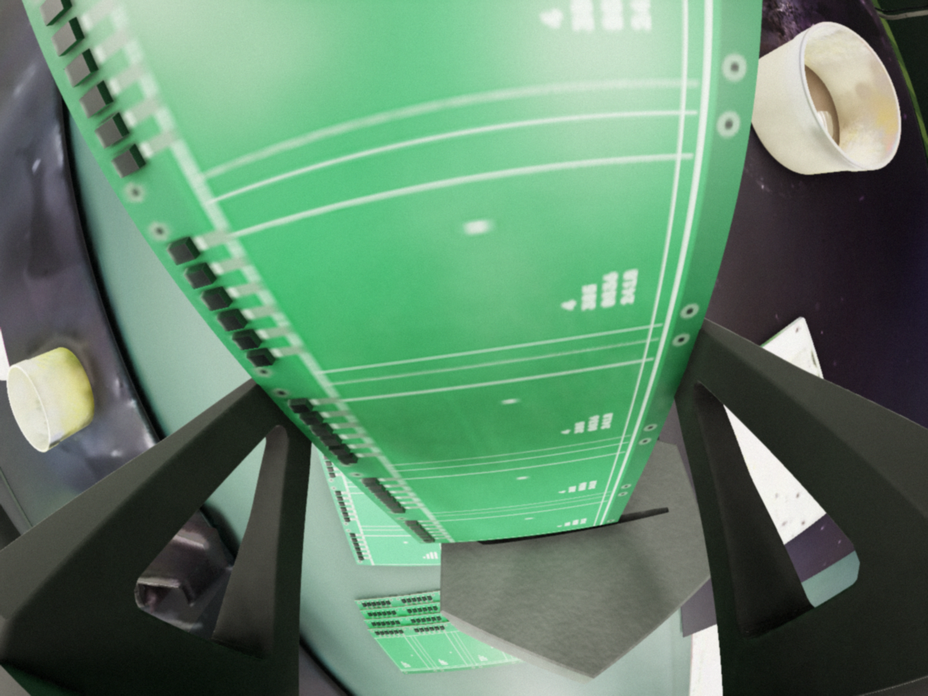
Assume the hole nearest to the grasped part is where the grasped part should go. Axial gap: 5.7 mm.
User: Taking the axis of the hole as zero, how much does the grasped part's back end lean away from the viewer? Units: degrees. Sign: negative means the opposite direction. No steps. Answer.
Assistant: -9
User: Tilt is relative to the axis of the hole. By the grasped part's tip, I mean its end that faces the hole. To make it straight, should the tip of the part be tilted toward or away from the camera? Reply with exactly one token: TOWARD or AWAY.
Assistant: TOWARD
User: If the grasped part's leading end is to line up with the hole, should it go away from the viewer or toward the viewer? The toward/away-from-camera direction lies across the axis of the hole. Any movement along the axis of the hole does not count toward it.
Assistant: Away
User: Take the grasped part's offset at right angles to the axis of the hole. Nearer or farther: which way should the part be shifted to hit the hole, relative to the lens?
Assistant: Farther
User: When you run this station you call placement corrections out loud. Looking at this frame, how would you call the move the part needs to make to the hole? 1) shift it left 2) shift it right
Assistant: 2
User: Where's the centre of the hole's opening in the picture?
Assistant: [573, 526]
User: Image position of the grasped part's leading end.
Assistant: [518, 535]
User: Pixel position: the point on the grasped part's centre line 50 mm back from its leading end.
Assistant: [506, 494]
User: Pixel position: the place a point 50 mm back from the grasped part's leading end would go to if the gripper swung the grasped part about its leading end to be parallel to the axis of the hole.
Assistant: [507, 471]
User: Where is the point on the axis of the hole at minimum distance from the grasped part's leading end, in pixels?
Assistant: [573, 520]
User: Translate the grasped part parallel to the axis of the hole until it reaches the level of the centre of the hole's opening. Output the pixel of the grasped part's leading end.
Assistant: [519, 540]
